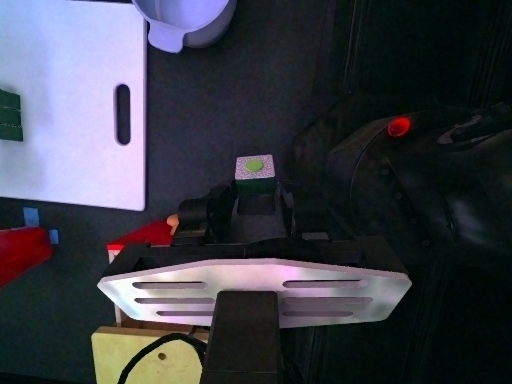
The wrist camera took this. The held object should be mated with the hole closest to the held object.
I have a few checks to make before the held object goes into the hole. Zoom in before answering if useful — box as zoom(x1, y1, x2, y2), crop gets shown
zoom(200, 140, 300, 240)
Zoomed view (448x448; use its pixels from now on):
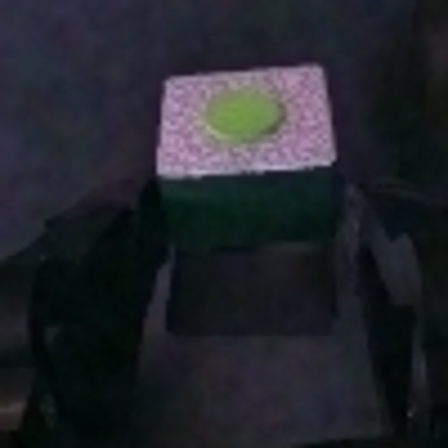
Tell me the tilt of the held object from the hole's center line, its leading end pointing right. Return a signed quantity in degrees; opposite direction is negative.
3
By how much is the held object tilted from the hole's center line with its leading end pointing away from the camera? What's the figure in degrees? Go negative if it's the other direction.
0
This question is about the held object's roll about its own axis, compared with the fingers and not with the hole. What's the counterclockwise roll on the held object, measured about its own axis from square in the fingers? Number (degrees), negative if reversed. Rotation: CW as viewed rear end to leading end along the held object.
2
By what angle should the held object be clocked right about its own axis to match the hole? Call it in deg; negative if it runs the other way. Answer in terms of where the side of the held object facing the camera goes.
-3
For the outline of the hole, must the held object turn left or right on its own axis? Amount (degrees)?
Left, 3°
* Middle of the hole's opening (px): [253, 271]
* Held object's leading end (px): [253, 191]
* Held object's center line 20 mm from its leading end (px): [245, 121]
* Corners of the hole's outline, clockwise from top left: [179, 216], [332, 216], [340, 337], [162, 335]
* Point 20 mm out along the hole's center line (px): [251, 212]
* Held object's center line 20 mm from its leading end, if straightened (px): [251, 121]
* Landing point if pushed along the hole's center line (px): [256, 262]
